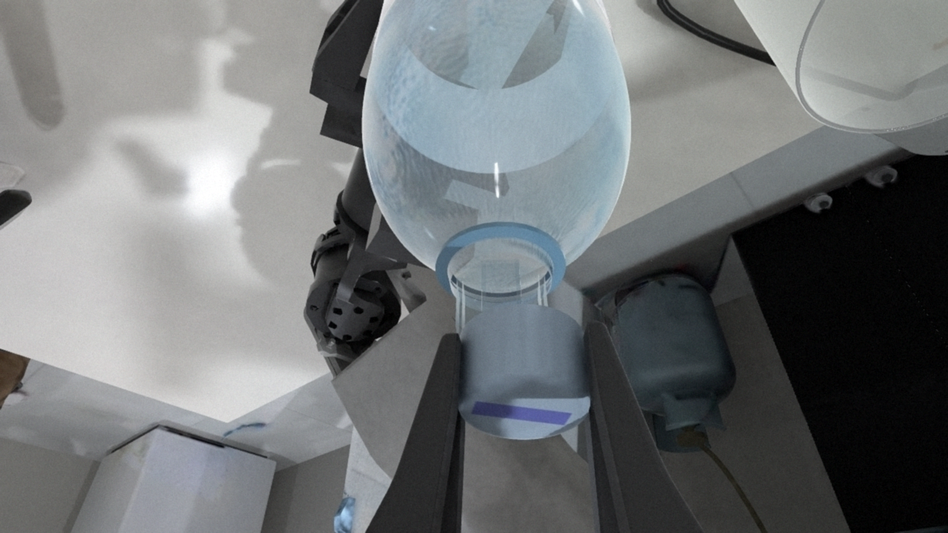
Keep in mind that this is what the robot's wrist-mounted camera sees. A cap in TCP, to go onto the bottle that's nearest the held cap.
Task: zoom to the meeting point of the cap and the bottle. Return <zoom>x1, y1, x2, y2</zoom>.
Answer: <zoom>420, 230, 620, 430</zoom>
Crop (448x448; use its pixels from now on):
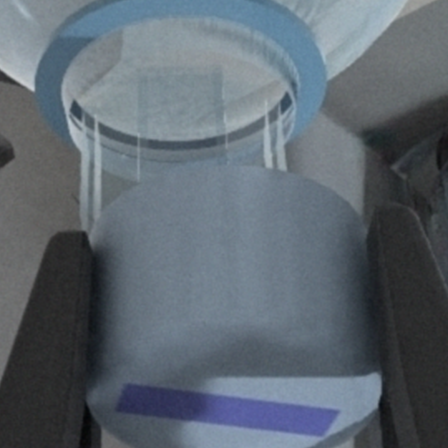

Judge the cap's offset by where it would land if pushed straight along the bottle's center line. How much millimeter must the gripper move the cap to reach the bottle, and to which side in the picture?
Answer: 4.2 mm to the left

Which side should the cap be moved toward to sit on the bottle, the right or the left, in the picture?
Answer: left

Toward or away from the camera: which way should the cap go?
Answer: Toward the camera

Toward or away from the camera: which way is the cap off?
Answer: Away from the camera

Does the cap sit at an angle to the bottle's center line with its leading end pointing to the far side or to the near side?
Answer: Far side

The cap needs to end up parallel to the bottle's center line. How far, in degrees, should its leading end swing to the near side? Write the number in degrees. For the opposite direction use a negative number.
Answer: 4

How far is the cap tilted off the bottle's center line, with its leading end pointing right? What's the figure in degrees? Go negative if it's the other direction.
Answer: 1

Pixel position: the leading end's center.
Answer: (227, 252)

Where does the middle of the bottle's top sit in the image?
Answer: (185, 234)

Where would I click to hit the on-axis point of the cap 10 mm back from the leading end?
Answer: (230, 338)

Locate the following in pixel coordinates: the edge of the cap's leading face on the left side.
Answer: (88, 255)

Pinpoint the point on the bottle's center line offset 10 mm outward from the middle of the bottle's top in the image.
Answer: (188, 321)

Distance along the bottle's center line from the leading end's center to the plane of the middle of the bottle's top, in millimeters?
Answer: 2.0 mm

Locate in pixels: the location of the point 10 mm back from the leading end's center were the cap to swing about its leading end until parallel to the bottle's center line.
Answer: (232, 341)

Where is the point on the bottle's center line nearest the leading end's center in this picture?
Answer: (186, 250)

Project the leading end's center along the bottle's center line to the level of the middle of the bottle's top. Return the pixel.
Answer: (226, 235)
